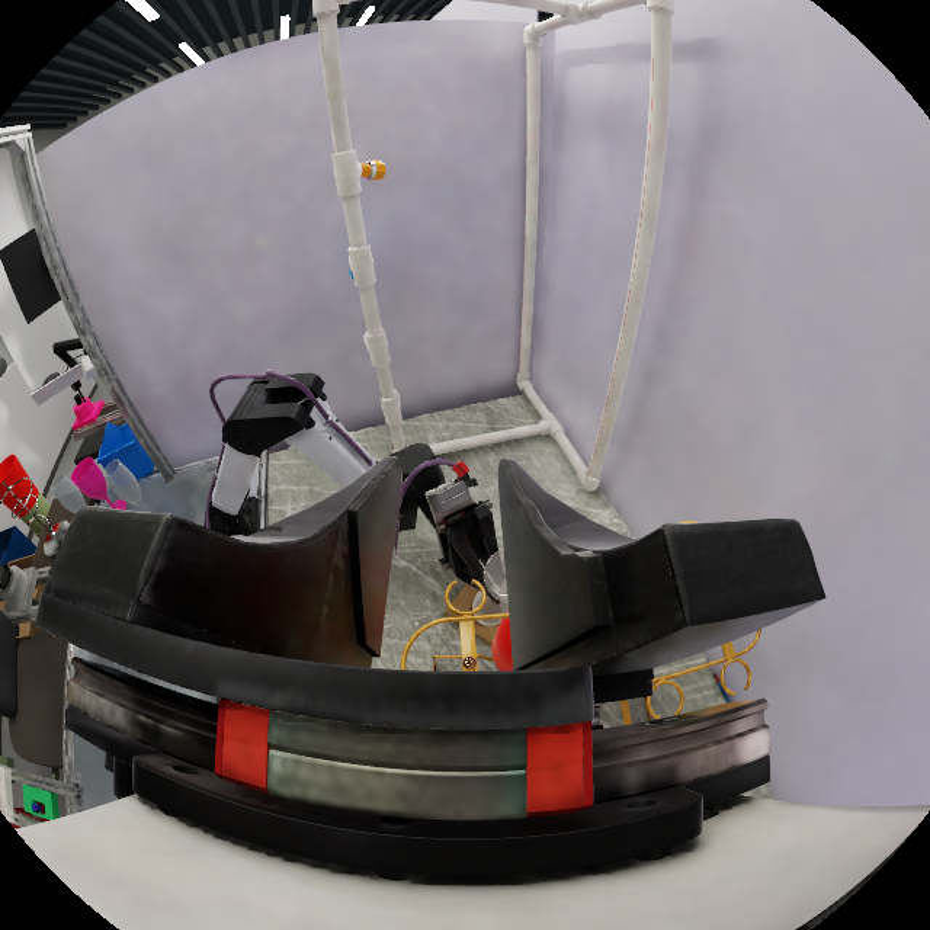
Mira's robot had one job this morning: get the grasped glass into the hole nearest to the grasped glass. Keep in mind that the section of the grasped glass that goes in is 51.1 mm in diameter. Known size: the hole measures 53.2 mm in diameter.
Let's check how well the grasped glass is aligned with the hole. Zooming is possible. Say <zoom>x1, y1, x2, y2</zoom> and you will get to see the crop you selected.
<zoom>400, 500, 550, 650</zoom>
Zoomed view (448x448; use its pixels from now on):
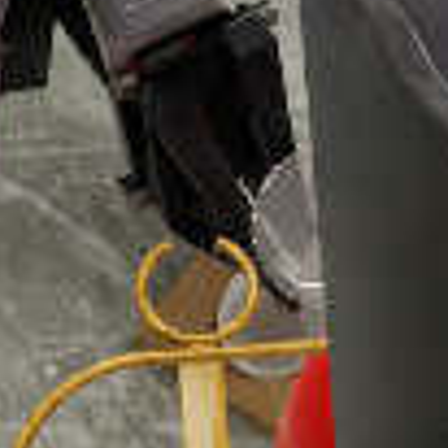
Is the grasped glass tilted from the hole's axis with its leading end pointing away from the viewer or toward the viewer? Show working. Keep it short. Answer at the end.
If it were straight, the grasped glass would be seen about 22° from end-on
It's seen about 13° from end-on
Its tail end leans 22 - 13 = 9° toward the viewer, so its leading end points away from the viewer
Answer: Away
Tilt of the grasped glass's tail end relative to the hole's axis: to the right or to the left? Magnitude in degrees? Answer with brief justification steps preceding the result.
Leading end at (264, 334)
50 mm back along its center line: (278, 316)
If it were straight, that would be at (268, 298)
The difference has a component of 11.2 px to the right
At about 1.96 px/mm, that's 11.2 / 1.96 = 5.7 mm
Its tail end leans asin(5.7 / 50) = 7° that way, so its leading end points to the left
Answer: 7 degrees right
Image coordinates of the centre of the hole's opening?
(256, 334)
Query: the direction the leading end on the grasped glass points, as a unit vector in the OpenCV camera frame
[-0.08, 0.52, 0.85]
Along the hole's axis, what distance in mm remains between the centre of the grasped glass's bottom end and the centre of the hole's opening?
Hard to tell at this size: probably 0 to 48 mm. A closer look would settle it.
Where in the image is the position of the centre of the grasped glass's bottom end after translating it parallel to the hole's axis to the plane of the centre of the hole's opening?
(263, 339)
